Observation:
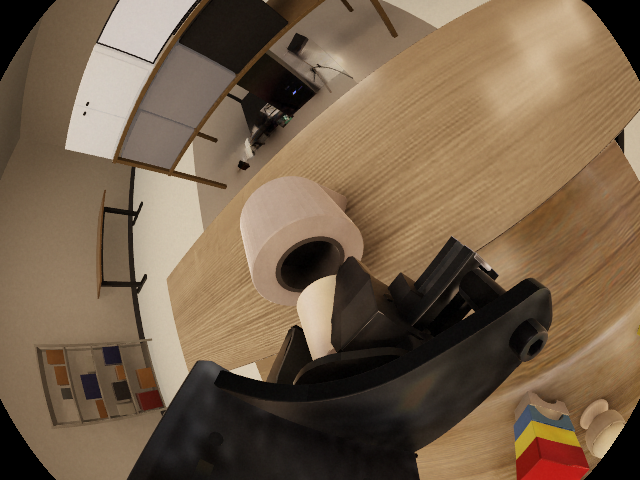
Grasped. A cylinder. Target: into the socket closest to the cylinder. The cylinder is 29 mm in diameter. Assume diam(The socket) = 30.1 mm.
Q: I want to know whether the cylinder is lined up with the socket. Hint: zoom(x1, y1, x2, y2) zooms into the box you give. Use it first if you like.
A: zoom(250, 230, 370, 350)
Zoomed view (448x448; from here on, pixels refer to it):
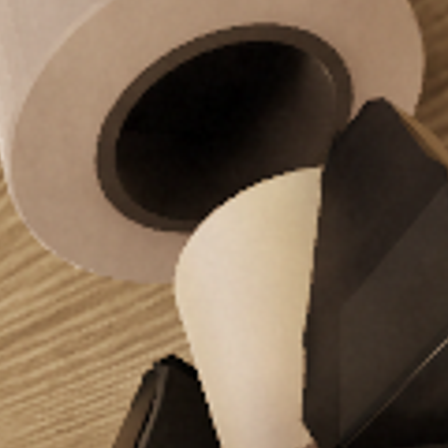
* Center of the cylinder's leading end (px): (296, 261)
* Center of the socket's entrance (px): (229, 137)
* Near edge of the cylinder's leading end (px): (254, 182)
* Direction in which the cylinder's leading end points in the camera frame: [-0.28, -0.52, 0.81]
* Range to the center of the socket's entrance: 11.7 cm
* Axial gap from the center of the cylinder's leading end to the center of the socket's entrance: 19.9 mm
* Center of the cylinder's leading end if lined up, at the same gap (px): (290, 251)
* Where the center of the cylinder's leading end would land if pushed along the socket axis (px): (235, 148)
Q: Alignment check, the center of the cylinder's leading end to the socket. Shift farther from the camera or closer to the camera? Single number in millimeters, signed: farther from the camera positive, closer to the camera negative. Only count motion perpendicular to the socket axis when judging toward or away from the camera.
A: -2.4
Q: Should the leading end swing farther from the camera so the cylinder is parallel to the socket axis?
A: No
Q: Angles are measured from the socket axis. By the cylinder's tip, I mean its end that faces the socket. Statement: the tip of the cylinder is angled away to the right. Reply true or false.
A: true
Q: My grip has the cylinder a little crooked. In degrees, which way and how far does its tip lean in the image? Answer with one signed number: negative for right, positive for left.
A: -3°
